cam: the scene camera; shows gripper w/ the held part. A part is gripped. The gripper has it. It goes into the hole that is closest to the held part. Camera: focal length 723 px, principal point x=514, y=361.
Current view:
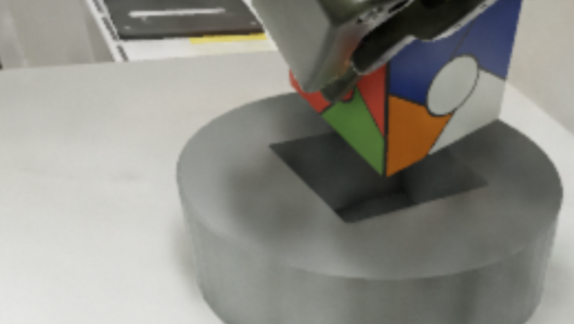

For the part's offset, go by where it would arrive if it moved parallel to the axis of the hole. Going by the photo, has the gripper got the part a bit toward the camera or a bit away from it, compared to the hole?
A bit away from the camera, 28.3 mm.
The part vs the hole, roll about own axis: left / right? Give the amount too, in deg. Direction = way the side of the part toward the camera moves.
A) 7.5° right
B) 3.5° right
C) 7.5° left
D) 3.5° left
A
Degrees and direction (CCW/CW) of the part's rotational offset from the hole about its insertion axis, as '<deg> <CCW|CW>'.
7.5 CCW
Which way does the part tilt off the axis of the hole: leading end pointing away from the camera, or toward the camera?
away
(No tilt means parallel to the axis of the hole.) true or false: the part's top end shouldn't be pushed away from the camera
false
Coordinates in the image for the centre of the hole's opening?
x=379, y=164
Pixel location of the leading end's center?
x=396, y=102
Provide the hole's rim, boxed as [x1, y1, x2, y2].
[266, 117, 490, 224]
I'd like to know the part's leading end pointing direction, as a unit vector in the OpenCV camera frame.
[-0.17, 0.49, 0.86]
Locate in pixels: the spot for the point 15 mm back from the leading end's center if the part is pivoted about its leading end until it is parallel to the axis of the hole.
x=397, y=63
